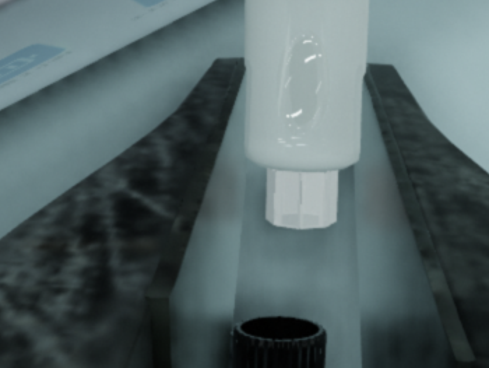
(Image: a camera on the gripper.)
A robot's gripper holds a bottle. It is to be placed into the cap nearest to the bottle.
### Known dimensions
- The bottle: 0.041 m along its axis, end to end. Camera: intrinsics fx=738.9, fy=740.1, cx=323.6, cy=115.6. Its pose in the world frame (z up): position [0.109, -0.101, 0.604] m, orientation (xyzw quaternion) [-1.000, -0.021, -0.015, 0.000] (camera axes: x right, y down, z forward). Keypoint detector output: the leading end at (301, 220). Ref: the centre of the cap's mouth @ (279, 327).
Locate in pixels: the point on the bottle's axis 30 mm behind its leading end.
(306, 46)

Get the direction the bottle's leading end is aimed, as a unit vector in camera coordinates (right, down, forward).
[-0.03, 0.99, 0.11]

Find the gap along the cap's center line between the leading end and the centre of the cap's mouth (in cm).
1.88 cm

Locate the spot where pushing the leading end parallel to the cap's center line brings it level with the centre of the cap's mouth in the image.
(296, 328)

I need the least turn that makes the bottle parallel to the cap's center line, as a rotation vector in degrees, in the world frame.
[-6, 0, -1]

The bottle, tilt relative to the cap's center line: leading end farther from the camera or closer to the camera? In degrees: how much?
farther, 6.3°

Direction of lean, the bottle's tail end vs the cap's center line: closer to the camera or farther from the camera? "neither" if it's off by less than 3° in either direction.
closer

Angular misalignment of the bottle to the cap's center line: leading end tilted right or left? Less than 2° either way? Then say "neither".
neither

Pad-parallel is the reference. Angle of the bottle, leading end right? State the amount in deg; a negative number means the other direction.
0.5

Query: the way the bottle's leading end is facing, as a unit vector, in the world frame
[0.01, -0.99, -0.11]
